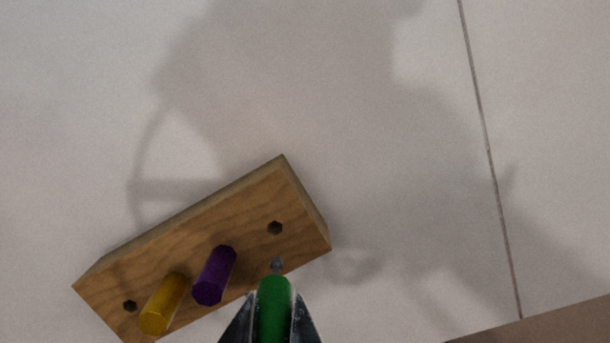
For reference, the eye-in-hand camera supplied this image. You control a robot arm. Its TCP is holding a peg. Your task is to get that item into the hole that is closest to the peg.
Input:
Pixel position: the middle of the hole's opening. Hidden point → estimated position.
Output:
[274, 228]
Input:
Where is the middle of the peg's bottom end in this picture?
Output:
[277, 255]
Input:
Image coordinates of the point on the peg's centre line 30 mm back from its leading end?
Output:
[271, 322]
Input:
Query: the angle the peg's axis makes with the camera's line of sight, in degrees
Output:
39°
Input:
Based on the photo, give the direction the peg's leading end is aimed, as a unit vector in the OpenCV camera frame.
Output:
[-0.02, -0.42, 0.91]
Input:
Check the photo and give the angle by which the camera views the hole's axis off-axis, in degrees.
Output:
27°
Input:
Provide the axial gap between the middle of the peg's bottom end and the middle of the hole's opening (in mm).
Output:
20.8 mm
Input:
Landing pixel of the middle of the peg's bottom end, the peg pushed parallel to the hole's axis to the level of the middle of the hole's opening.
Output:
[280, 229]
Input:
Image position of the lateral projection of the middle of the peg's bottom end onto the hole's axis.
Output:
[271, 254]
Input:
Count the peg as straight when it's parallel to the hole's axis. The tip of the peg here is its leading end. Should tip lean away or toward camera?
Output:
away
